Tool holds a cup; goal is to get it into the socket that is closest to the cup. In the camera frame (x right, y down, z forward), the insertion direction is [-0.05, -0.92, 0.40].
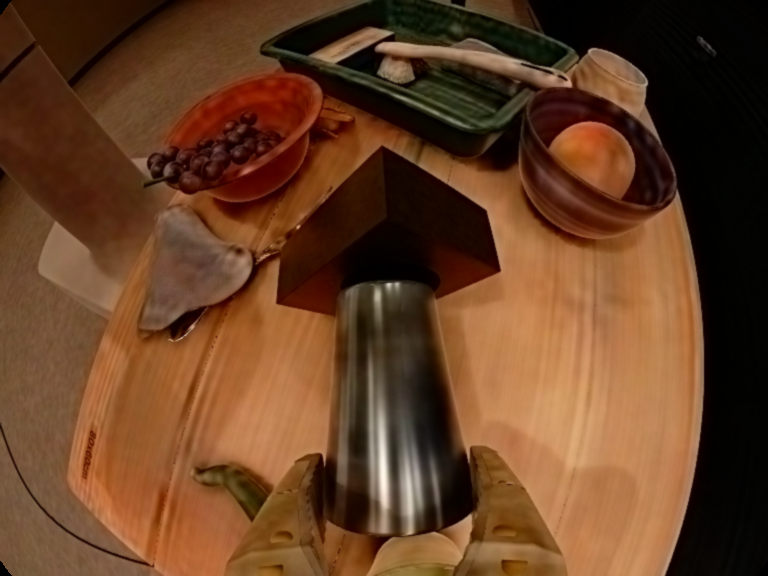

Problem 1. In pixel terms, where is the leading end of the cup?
(385, 292)
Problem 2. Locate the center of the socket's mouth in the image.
(390, 286)
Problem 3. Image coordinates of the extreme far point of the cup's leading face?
(386, 303)
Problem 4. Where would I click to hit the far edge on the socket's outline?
(391, 304)
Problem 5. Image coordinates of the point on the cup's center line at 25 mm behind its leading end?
(388, 342)
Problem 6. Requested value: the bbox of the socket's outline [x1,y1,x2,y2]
[340, 263, 440, 304]
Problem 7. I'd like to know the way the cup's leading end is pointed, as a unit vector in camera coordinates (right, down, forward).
[-0.05, -0.96, 0.27]
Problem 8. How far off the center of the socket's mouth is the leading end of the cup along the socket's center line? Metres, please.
0.007 m
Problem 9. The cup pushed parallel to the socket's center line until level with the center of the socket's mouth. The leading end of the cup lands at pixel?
(384, 279)
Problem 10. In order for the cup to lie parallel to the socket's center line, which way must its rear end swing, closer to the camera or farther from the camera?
Closer
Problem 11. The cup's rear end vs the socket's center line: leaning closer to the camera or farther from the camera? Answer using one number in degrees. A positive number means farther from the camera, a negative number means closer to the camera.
7
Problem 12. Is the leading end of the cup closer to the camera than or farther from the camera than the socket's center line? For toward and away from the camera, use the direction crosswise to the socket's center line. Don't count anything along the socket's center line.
Closer
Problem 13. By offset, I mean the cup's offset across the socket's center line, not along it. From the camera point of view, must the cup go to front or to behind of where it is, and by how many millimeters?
To behind, 10 mm
